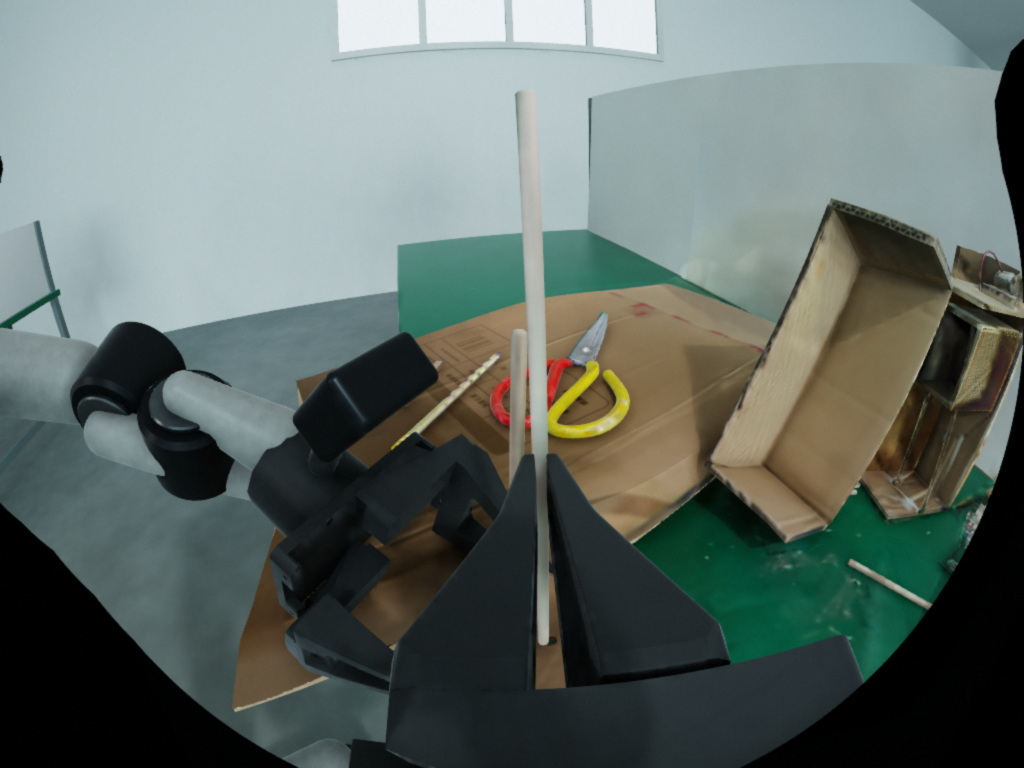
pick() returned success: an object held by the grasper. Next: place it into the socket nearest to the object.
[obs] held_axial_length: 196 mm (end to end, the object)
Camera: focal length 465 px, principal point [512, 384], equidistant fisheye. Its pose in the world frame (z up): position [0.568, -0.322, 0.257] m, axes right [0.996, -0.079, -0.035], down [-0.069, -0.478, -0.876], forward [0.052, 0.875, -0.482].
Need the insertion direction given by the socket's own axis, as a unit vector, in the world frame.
[0.00, 0.00, -1.00]
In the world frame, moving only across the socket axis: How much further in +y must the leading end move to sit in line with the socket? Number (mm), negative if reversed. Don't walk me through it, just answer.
1.5
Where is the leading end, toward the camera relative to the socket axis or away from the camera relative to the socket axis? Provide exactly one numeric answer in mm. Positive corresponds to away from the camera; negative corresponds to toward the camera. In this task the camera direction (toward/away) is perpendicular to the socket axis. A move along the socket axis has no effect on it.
-2.1
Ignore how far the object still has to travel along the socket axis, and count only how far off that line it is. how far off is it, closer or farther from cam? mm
closer, 2.1 mm
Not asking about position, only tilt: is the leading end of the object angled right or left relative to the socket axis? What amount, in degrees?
right, 1°
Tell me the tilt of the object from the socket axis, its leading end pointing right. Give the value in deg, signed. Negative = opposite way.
1
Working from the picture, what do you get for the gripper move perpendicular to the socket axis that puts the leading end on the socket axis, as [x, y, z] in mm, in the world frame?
[3.9, 1.5, 0.0]
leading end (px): [543, 641]
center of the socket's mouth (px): [551, 640]
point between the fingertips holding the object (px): [540, 468]
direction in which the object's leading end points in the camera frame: [0.05, 0.88, 0.48]
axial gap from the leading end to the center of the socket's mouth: 2.6 mm
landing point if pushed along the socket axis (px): [543, 644]
